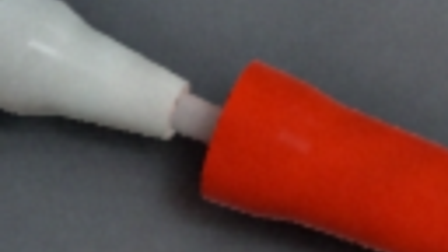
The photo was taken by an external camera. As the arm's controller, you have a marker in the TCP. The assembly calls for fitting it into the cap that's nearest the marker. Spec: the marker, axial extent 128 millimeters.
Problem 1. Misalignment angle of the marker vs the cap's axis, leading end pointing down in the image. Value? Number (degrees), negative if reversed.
0
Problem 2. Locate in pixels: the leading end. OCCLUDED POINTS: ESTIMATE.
(226, 130)
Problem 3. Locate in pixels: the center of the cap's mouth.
(230, 129)
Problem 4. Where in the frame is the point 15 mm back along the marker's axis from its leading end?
(81, 73)
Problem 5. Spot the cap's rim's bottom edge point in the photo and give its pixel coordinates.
(206, 191)
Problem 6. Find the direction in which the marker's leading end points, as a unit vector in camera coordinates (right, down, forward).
[0.93, 0.36, 0.06]
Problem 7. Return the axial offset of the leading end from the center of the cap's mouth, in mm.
1
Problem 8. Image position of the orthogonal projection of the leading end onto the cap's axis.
(223, 127)
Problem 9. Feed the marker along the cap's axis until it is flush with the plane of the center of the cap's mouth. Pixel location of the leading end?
(233, 132)
